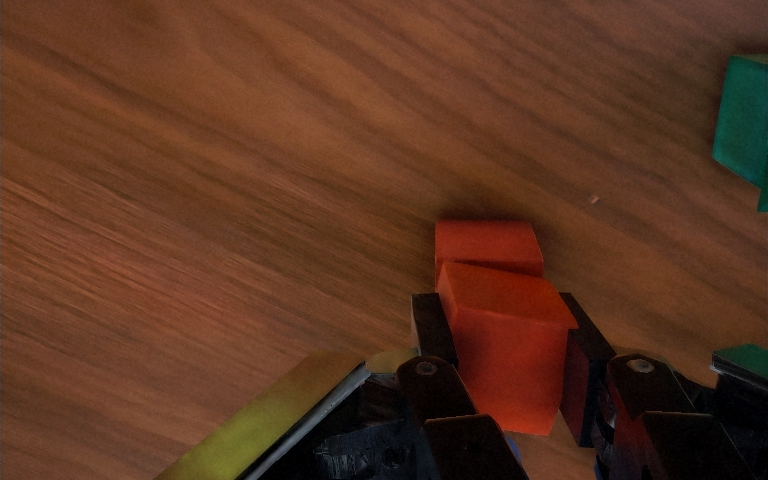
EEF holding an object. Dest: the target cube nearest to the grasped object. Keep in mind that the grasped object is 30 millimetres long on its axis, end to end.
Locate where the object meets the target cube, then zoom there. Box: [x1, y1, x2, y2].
[390, 200, 590, 400]
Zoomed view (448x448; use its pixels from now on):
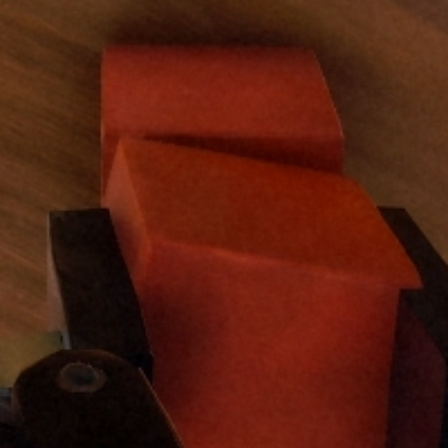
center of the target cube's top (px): [218, 244]
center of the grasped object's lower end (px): [209, 262]
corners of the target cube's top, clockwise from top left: [101, 132], [347, 135], [330, 351], [99, 345]
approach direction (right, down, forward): [0.08, -0.38, 0.92]
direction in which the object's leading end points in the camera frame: [-0.02, -0.31, 0.95]
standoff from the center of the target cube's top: 2.8 mm
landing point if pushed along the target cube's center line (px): [207, 251]
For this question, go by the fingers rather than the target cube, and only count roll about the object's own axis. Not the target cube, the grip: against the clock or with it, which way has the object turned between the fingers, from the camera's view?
with
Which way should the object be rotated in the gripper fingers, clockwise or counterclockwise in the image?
Counterclockwise
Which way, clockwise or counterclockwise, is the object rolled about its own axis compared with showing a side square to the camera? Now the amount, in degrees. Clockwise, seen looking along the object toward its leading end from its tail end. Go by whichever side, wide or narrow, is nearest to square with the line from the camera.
34° clockwise
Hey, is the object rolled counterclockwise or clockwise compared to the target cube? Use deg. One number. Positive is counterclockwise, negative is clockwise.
-12
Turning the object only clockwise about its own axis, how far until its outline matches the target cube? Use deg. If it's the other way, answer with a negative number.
-12
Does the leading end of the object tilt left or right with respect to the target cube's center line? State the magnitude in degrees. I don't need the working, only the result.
7° left
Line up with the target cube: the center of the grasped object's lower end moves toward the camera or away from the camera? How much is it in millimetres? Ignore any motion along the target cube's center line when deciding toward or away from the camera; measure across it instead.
0.8 mm toward
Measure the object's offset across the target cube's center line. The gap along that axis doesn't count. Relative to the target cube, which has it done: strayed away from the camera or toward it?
away
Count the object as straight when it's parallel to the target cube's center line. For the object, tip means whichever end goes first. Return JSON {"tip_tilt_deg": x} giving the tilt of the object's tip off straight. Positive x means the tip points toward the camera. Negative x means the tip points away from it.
{"tip_tilt_deg": -3}
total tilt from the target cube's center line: 7°
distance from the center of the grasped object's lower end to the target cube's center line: 1.6 mm
